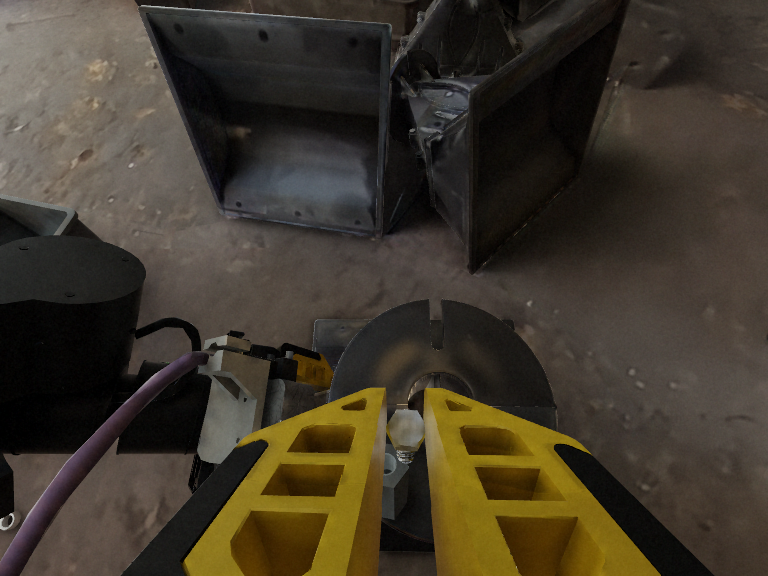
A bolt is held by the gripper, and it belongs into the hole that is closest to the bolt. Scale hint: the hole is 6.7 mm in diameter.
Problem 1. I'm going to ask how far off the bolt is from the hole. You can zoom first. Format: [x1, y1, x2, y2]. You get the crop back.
[350, 390, 470, 510]
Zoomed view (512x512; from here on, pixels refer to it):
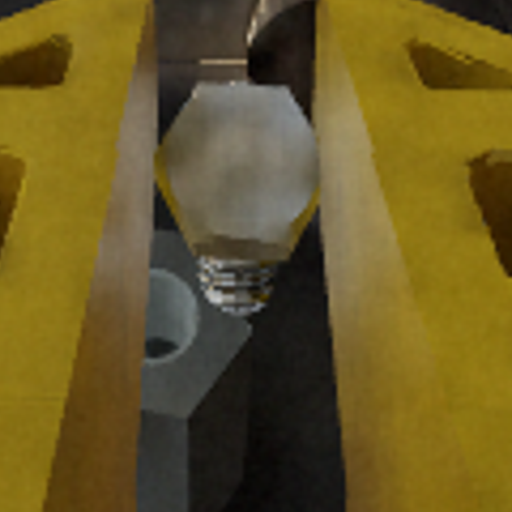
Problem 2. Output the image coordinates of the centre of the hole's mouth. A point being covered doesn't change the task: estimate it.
[152, 315]
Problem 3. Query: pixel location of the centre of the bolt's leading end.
[238, 275]
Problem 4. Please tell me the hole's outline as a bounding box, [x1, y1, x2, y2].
[113, 275, 192, 358]
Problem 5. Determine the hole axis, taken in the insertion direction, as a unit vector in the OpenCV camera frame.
[0.02, 0.74, 0.68]
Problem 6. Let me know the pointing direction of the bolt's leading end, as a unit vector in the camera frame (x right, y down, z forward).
[0.04, 0.67, 0.74]
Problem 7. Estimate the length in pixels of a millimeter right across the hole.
11.7
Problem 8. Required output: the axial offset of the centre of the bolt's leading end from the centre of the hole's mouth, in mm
17.1
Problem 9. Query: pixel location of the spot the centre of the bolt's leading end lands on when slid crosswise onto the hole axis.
[148, 229]
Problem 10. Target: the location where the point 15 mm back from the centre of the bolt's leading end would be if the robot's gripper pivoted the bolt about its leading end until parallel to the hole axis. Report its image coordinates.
[242, 185]
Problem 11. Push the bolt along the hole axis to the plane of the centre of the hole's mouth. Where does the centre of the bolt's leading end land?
[234, 358]
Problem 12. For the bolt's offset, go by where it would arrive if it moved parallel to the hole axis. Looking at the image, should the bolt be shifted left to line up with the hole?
Yes
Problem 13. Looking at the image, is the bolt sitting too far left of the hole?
No
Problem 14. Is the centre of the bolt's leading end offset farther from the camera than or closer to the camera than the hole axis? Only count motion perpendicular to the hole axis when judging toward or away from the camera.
closer
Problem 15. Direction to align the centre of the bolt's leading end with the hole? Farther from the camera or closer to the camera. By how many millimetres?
3.3 mm farther
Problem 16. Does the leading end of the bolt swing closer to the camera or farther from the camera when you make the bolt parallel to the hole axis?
closer
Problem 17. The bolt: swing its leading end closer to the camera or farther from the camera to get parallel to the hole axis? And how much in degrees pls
5 degrees closer
